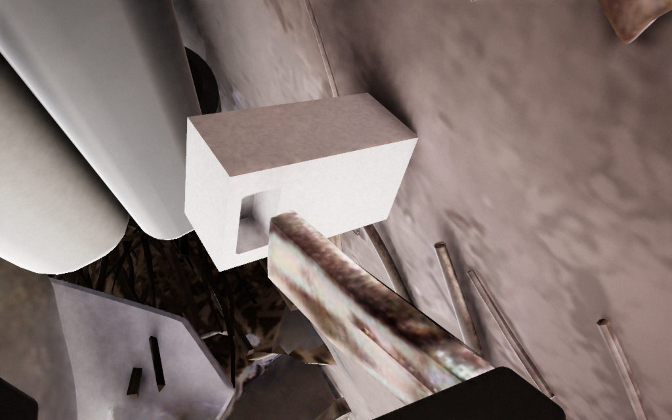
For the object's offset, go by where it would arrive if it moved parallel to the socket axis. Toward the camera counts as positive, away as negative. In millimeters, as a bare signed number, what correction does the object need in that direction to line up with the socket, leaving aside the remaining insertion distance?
-9.8
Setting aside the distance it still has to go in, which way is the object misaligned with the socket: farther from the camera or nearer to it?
Nearer
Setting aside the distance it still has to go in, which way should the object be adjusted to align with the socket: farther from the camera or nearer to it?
Farther
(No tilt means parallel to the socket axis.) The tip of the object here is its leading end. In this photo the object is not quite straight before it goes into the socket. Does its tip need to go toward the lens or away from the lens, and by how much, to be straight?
Toward the lens, 2°
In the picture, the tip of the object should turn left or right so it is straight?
right
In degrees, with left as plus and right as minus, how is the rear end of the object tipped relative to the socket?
-11°
